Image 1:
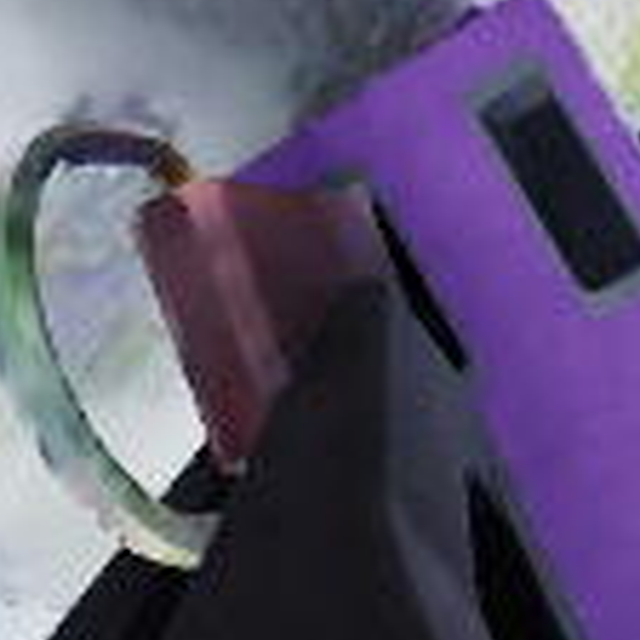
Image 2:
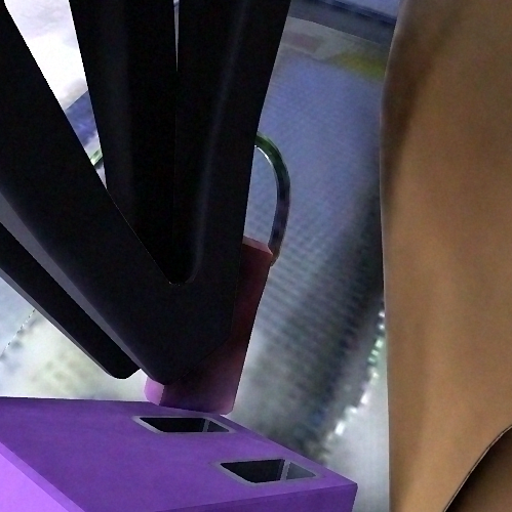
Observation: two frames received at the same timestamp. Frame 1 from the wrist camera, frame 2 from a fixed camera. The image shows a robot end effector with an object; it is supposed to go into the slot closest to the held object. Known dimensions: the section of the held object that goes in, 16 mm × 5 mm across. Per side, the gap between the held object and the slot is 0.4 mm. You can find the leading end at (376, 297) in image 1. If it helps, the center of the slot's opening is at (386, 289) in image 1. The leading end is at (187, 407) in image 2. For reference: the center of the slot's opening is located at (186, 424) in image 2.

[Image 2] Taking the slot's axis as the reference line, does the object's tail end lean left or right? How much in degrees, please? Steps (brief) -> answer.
Leading end at (187, 407)
30 mm back along its center line: (233, 226)
If it were straight, that would be at (236, 226)
The difference has a component of 2.8 px left
At about 6.22 px/mm, that's 2.8 / 6.22 = 0.5 mm
Its tail end leans asin(0.5 / 30) = 1° that way, so its leading end points right
Answer: Left, 1 degree
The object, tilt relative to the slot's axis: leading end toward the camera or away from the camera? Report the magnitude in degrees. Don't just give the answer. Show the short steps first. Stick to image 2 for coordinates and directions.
If it were straight, the object would be seen about 78° from end-on
It's seen about 81° from end-on
Its tail end leans 81 - 78 = 3° away from the camera, so its leading end points toward the camera
Answer: Toward, 3 degrees
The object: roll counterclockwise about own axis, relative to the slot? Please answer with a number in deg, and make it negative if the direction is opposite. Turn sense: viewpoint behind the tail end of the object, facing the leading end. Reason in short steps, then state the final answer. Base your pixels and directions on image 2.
Across its leading end, its midline runs from (148, 401) to (222, 412)
Matched to the slot, that would run from (154, 404) to (217, 410)
So it's rolled about 8° clockwise
Answer: -8
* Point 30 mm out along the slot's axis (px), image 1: (250, 321)
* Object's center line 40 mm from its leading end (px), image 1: (96, 345)
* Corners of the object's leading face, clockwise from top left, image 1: (311, 213), (367, 188), (443, 384), (385, 406)
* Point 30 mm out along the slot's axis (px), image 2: (234, 243)
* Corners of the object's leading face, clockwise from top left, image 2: (139, 397), (212, 407), (233, 417), (158, 406)
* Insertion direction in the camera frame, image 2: [-0.26, 0.96, -0.04]
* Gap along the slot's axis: 2.7 mm
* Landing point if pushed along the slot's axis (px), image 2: (183, 423)
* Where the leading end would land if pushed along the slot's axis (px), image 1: (385, 295)
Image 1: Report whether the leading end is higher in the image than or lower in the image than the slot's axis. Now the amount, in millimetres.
Lower, 0.5 mm
